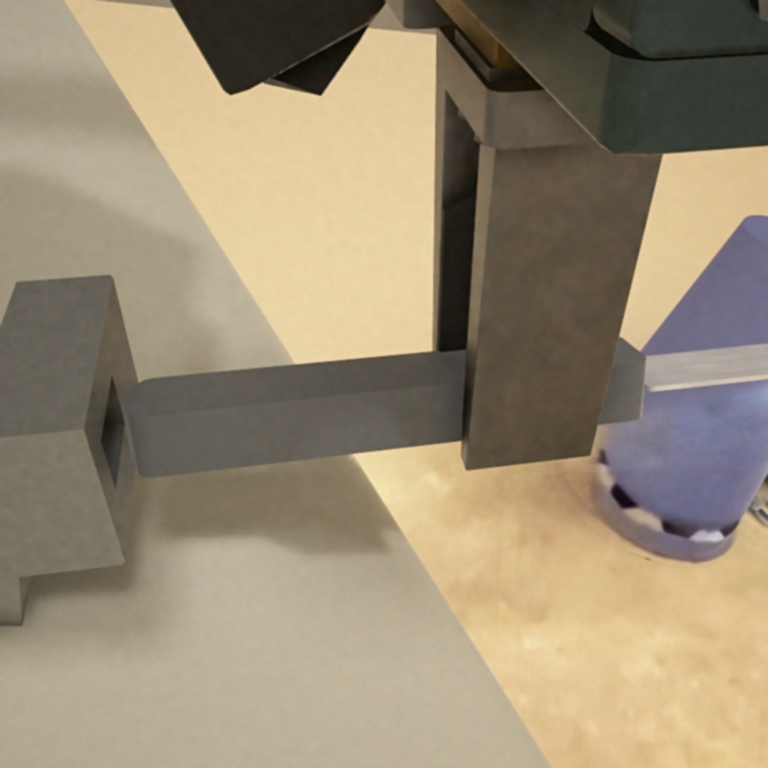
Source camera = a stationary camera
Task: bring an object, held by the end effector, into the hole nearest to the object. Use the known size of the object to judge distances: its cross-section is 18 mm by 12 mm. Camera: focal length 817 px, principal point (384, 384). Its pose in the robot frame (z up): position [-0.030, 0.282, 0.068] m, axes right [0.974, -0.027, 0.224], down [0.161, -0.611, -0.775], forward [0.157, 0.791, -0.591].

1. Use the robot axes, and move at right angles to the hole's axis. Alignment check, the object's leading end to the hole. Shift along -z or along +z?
-z
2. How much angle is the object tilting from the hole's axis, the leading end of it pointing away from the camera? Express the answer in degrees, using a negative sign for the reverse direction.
0
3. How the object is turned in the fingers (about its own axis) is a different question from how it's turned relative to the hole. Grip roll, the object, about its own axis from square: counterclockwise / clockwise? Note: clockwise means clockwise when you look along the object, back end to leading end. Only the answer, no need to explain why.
Clockwise
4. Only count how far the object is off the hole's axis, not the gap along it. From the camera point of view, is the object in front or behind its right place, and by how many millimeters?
In front, 1.8 mm
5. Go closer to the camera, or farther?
Farther.
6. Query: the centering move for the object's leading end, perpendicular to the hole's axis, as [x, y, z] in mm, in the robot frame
[0.2, 1.2, -1.4]
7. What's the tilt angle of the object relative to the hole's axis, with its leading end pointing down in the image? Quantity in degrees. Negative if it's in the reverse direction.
0
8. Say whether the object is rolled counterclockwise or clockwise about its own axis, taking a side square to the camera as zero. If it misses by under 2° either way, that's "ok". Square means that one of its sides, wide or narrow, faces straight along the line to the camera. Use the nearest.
Counterclockwise
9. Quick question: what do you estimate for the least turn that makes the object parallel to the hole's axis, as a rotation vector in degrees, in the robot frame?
[0, 0, 0]
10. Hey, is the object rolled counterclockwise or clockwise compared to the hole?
Clockwise
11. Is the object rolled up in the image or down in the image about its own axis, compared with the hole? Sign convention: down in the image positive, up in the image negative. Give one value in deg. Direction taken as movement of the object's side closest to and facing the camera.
-16
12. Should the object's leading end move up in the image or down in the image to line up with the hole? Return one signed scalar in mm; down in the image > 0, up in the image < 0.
0.3
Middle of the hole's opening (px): (113, 431)
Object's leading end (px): (126, 428)
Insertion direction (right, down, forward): [-0.99, 0.09, -0.12]
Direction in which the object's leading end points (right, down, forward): [-0.99, 0.10, -0.12]
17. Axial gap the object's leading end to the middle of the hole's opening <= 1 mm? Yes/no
No
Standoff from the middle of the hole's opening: 2.6 mm
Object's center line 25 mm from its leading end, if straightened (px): (262, 415)
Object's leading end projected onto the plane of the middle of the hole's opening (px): (111, 430)
